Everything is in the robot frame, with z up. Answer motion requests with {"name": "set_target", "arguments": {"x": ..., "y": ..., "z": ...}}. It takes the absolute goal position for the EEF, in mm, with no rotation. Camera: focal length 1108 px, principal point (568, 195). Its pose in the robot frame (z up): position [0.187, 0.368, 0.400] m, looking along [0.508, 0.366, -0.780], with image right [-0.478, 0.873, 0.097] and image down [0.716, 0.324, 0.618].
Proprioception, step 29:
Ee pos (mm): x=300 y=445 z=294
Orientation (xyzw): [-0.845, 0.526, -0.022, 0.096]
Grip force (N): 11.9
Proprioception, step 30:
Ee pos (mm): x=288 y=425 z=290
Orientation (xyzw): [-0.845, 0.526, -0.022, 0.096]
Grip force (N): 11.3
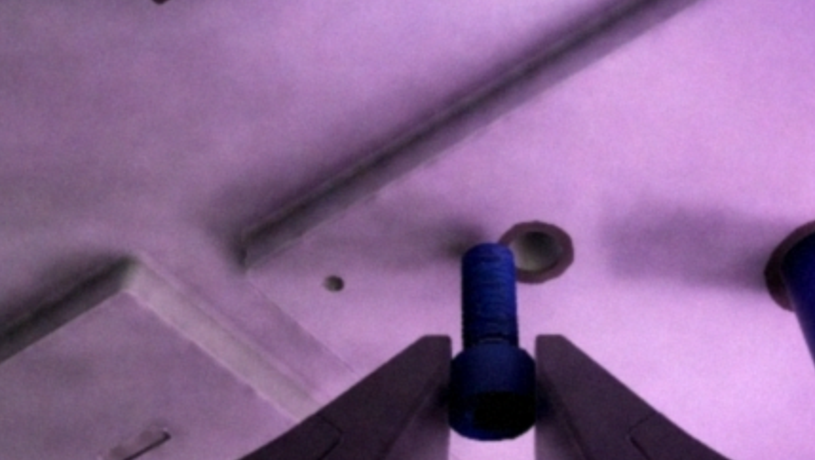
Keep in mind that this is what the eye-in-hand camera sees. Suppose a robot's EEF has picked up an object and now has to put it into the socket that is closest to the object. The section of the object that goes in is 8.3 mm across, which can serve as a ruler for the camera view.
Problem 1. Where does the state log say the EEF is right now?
x=288 y=425 z=290
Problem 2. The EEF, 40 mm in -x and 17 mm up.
{"name": "set_target", "arguments": {"x": 248, "y": 425, "z": 307}}
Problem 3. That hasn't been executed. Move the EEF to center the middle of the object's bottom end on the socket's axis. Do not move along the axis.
{"name": "set_target", "arguments": {"x": 287, "y": 433, "z": 290}}
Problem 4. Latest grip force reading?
11.3 N
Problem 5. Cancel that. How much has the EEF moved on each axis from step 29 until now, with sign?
x=-12 y=-20 z=-4
